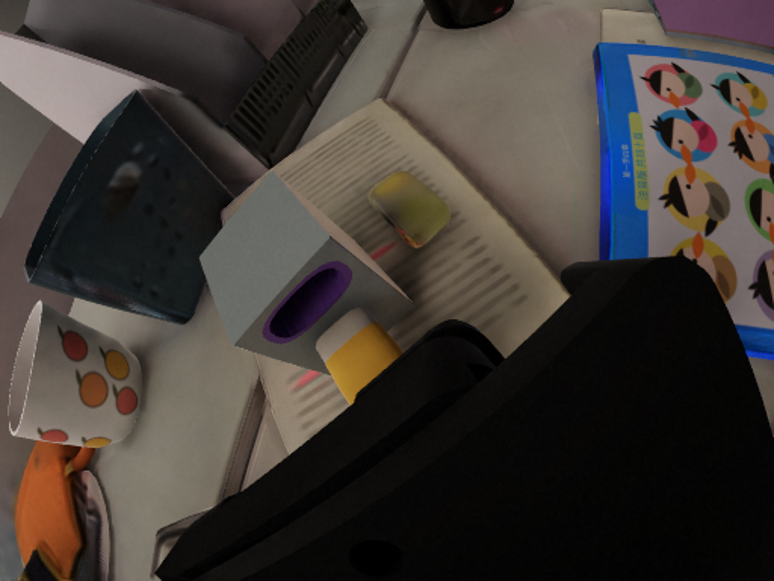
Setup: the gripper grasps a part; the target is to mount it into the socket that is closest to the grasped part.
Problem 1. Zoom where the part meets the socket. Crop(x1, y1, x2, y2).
crop(230, 230, 470, 470)
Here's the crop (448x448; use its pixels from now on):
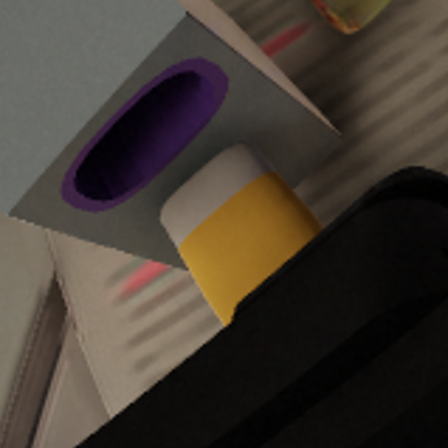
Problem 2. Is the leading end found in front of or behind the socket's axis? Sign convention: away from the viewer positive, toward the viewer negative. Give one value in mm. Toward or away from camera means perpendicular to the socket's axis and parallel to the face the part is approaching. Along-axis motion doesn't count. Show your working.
Leading end at [204, 178], socket at [144, 139]
Gap along the axis ≈ 1.4 mm
Pushed straight in, it lands at [201, 173]
Its miss has a component of 60.5 px away from the viewer
Scale that way ≈ 3.1 px/mm
Offset = 60.5 / 3.1 = 19.5 mm
Answer: 19.5
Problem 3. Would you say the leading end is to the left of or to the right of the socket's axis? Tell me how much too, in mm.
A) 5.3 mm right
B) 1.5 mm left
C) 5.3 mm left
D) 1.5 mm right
A
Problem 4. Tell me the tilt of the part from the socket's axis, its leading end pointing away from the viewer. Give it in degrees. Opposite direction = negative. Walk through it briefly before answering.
If it were straight, the part would be seen about 55° from end-on
It's seen about 66° from end-on
Its back end leans 66 - 55 = 11° away from the viewer, so its leading end points toward the viewer
Answer: -11
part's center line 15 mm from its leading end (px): [244, 234]
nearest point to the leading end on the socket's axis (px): [148, 144]
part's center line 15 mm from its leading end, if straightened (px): [241, 229]
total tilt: 11°
